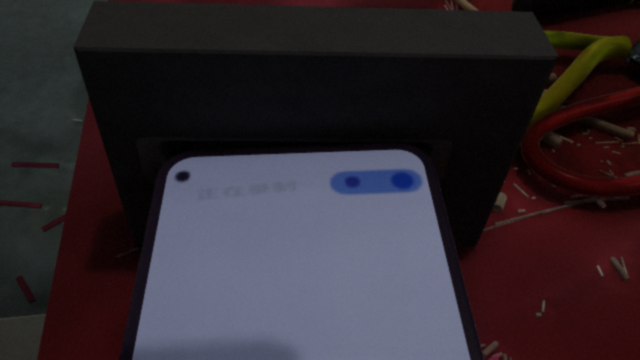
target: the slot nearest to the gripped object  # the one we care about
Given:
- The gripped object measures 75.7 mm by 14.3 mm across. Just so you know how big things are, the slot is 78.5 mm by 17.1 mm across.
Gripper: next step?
Turn the gripped object 4° clockwise, as seen from its rear end. Move the gripped object 2 mm further from the camera. Then push it straight in.
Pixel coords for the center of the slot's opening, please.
(297, 162)
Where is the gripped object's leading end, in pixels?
(296, 160)
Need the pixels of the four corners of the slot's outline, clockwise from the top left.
(156, 140), (433, 142), (422, 182), (165, 182)
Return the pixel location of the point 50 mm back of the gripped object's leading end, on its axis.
(300, 316)
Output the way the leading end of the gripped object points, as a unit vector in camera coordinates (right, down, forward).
[-0.05, -0.74, 0.68]
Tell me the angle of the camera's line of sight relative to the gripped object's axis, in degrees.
45°
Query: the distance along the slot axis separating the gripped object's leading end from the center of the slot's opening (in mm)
1 mm
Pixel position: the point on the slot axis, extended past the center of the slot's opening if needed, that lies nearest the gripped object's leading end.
(297, 166)
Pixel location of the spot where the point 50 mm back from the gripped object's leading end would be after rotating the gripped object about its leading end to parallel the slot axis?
(301, 315)
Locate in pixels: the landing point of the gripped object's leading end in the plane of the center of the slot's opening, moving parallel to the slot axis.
(296, 157)
